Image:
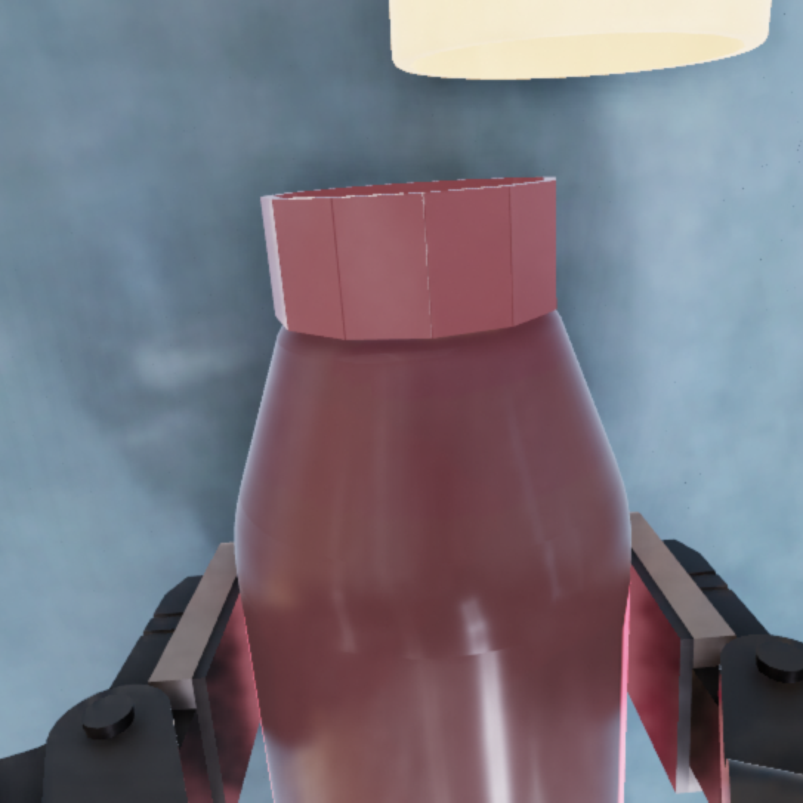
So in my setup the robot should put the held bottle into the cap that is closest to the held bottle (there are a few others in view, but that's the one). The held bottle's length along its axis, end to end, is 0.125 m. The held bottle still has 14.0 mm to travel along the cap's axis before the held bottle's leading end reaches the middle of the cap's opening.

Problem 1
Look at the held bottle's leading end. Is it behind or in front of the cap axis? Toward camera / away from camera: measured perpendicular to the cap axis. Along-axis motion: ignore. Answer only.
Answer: in front
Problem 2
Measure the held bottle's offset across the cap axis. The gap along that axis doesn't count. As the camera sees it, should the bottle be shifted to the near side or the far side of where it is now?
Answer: the far side
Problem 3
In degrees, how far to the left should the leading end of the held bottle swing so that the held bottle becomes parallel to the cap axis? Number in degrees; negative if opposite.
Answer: -1
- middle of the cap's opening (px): (570, 59)
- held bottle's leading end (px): (410, 186)
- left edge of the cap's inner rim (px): (410, 67)
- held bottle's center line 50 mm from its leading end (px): (432, 537)
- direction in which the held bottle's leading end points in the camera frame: [-0.06, -0.95, -0.30]
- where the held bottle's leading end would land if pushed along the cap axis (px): (405, 65)
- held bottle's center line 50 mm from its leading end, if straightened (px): (424, 537)
